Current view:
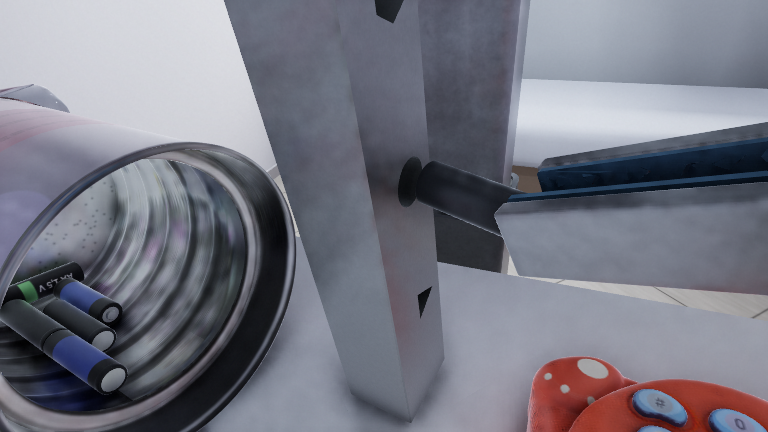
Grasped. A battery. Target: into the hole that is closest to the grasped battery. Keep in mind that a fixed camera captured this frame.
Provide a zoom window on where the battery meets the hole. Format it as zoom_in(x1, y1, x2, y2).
zoom_in(350, 80, 540, 270)
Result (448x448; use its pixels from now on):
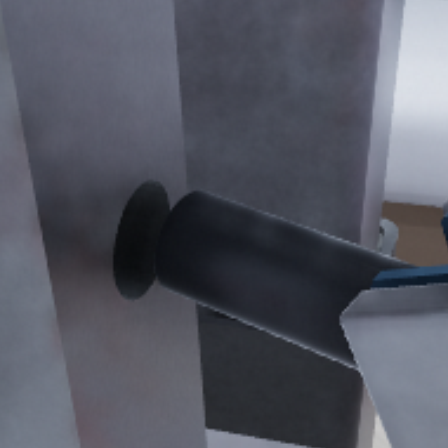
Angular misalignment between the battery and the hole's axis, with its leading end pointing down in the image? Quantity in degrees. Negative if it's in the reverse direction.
-8
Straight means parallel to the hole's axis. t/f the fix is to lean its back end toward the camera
false
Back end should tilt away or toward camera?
away
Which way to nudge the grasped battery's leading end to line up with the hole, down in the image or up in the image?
down
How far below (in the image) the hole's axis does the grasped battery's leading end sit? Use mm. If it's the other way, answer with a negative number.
-1.5
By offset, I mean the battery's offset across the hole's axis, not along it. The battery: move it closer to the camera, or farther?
Closer
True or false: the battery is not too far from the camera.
False
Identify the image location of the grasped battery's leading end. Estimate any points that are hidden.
(173, 235)
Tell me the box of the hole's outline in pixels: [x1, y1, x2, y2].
[113, 180, 170, 300]
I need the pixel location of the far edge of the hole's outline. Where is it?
(167, 245)
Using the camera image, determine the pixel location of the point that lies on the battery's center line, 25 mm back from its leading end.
(341, 300)
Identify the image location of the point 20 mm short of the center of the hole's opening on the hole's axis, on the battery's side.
(284, 270)
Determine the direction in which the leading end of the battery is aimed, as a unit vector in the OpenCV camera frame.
[-0.79, -0.36, 0.50]
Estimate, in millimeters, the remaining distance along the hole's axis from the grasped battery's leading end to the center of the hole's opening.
2.9 mm
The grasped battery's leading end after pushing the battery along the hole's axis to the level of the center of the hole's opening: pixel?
(154, 231)
